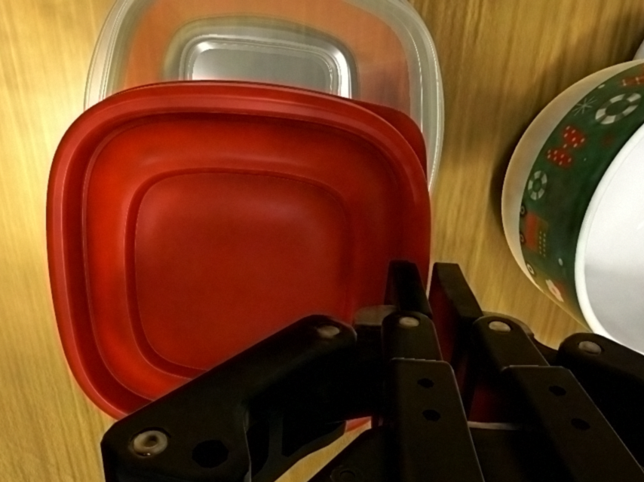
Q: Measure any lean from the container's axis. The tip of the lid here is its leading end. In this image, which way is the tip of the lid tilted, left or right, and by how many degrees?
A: Right, 8 degrees
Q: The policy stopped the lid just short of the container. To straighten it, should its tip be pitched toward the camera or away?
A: Its tip should be pitched toward the camera.
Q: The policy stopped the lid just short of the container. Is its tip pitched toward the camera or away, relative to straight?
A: Its tip is pitched away from the camera.
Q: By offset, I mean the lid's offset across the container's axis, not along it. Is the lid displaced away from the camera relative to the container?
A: Yes
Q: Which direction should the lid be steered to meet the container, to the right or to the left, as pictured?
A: It should be steered to the right.
